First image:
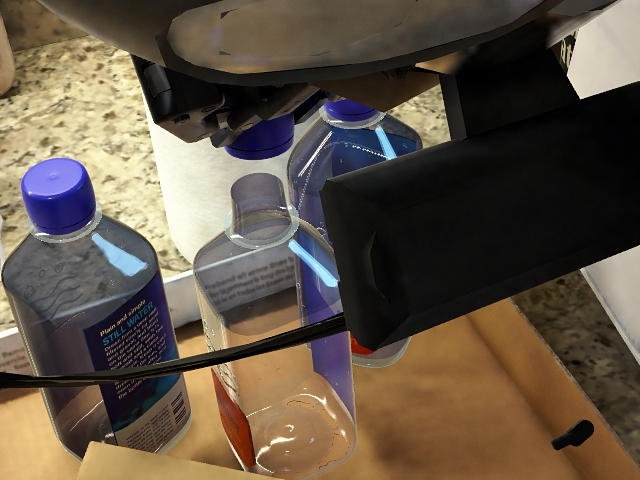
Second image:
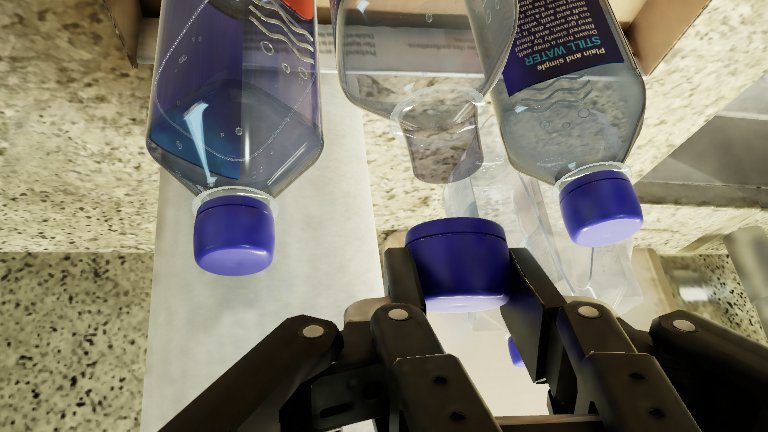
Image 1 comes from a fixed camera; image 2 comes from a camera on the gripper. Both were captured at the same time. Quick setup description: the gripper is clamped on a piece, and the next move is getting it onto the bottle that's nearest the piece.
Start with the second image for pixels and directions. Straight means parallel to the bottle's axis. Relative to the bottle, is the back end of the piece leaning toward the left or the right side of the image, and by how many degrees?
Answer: Toward the left side, 7.5 degrees
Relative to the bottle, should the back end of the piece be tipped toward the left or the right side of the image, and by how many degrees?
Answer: Toward the right side, 7.5 degrees
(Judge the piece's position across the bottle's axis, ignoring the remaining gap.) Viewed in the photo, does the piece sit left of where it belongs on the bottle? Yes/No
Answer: Yes
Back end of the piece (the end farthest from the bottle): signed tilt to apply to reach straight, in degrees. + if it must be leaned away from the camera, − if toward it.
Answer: -8.1°
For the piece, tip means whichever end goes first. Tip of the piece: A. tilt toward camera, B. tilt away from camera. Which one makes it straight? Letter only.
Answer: B
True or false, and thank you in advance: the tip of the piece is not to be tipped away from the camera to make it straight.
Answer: False
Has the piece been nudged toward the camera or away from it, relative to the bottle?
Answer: Toward it
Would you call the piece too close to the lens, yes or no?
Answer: Yes
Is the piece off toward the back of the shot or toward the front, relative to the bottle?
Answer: Toward the front
